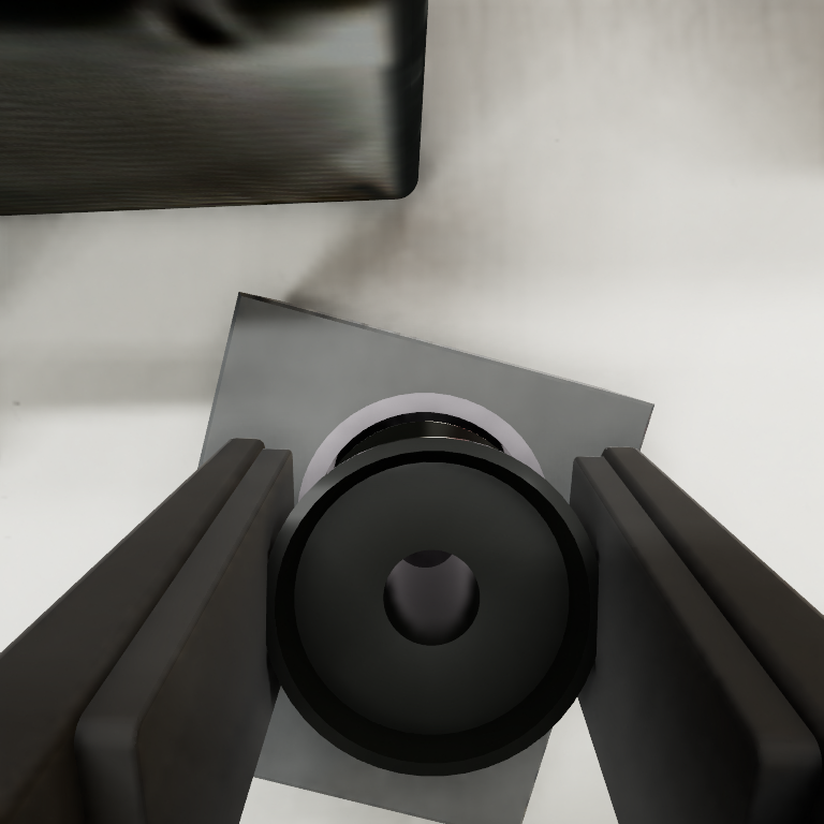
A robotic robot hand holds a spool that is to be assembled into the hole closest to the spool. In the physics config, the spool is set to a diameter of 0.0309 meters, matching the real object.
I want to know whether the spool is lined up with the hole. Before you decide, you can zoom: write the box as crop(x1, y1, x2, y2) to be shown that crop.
crop(170, 384, 610, 824)
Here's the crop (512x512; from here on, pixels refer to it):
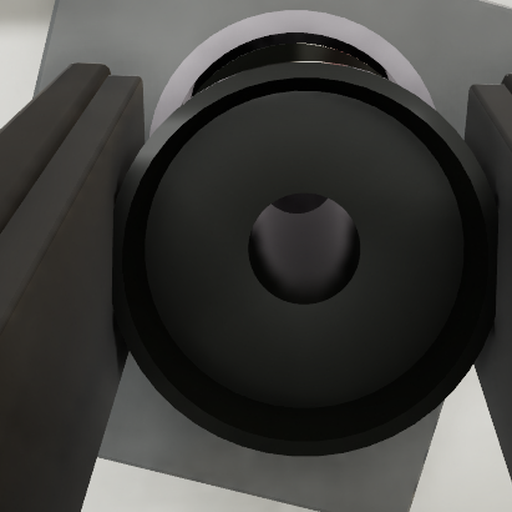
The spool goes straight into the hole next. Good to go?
No. Tilt the spool's rear end 5° away from the camera, pivoting on its leading end. Move the spool 1 mm toward the camera. Then slide it straight in.
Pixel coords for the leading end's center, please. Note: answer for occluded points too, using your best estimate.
(296, 169)
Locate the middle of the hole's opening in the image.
(295, 157)
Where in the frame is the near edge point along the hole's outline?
(286, 32)
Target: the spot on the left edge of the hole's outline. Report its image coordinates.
(170, 166)
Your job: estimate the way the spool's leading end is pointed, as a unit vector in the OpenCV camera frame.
[0.00, -0.03, 1.00]
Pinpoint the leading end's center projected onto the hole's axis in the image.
(296, 163)
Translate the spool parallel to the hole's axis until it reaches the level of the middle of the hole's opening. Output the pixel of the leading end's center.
(295, 162)
